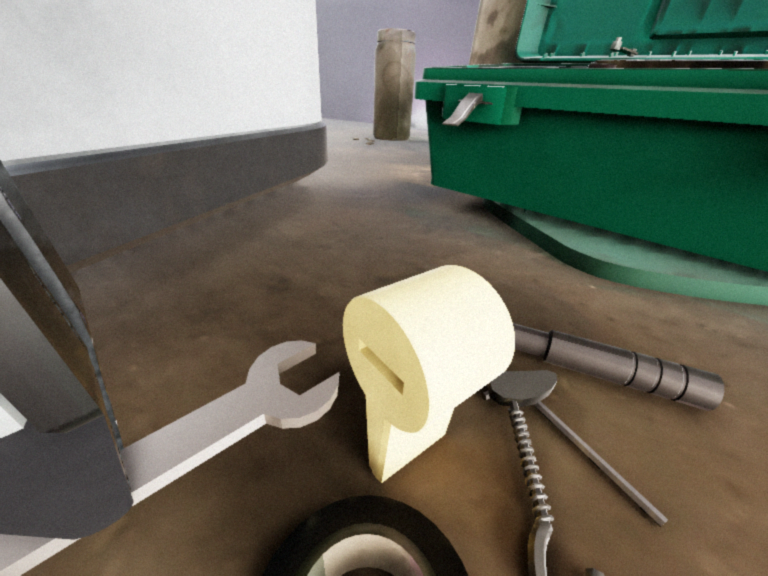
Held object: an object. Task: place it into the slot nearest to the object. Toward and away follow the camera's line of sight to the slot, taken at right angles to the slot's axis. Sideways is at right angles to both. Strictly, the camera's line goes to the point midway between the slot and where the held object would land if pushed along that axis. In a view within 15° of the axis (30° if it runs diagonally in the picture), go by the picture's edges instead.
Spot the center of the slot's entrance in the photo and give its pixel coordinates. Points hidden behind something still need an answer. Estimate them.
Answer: (379,364)

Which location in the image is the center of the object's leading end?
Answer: (327,362)

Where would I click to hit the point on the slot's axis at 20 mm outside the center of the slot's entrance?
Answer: (319,395)

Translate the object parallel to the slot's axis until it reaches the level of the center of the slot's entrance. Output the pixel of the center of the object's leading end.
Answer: (375,339)

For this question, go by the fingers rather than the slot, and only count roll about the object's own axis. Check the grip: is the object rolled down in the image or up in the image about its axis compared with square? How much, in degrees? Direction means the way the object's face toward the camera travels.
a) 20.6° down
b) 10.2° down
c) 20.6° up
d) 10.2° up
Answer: b

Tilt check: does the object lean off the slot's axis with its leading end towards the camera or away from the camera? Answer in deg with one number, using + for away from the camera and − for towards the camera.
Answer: 1.2

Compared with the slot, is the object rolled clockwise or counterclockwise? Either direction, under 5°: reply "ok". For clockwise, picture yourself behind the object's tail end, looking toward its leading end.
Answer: Clockwise

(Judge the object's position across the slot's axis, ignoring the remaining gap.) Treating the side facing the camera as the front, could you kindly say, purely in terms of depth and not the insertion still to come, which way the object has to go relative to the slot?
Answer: Toward the back

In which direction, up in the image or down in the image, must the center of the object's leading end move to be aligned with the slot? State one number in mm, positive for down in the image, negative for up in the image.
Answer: 7.1

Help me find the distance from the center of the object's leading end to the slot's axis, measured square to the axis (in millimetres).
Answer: 8.6 mm
